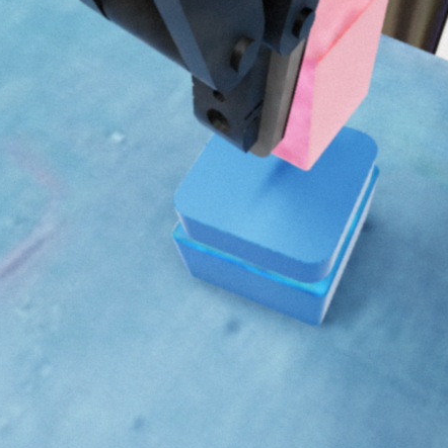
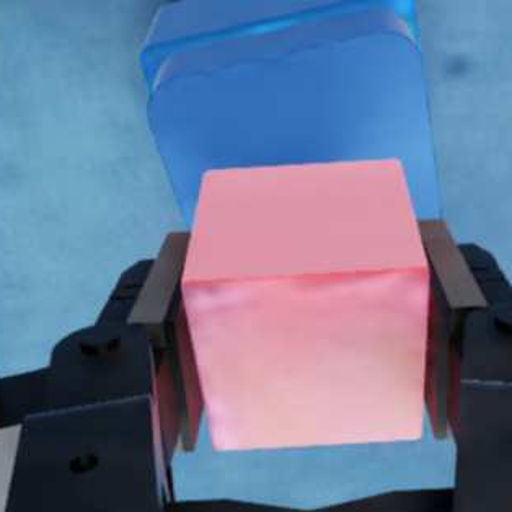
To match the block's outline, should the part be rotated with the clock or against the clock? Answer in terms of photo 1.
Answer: against

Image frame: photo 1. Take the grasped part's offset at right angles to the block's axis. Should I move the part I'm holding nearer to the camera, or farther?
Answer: I should move it farther.

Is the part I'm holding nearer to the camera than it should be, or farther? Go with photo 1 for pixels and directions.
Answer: It's nearer than it should be.

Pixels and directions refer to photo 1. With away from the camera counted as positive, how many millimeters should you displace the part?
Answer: 1.2 mm

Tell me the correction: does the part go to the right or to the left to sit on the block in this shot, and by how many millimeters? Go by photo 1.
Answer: To the left, 3.2 millimeters

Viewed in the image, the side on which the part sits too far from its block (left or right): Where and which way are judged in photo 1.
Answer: Right
